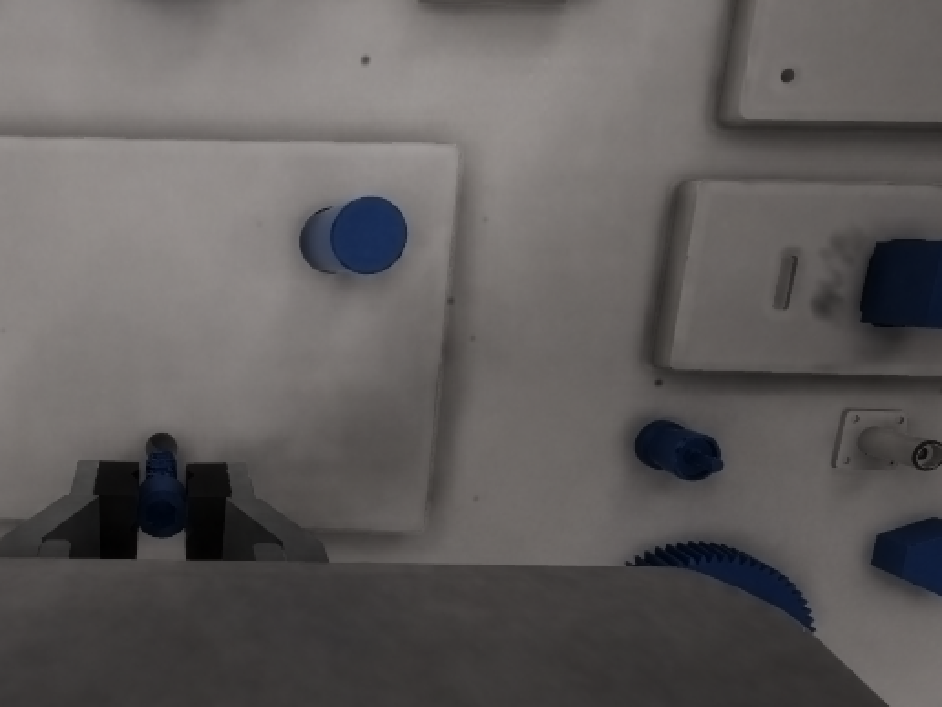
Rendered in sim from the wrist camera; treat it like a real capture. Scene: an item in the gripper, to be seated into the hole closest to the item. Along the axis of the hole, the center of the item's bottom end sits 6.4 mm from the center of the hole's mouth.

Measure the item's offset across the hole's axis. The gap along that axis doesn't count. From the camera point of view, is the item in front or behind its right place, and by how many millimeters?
Behind, 2 mm

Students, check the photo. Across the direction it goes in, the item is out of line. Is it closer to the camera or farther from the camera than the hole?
Farther

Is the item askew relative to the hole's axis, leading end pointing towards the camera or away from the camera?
towards

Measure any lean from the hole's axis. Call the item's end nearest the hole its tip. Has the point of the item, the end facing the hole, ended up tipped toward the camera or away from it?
Toward the camera

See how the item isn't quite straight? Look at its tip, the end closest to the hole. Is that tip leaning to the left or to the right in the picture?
Left

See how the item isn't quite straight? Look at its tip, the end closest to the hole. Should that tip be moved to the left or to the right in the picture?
Right

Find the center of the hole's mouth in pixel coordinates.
(161, 448)

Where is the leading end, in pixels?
(161, 462)

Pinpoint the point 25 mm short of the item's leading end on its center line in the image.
(162, 507)

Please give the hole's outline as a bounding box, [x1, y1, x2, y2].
[145, 433, 177, 463]

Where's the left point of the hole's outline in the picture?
(145, 446)

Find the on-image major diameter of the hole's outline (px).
32 px

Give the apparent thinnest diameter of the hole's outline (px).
30 px

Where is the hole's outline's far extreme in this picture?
(159, 463)

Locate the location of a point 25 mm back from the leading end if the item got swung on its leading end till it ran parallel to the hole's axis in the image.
(156, 494)

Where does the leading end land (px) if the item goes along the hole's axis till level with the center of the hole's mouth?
(162, 456)
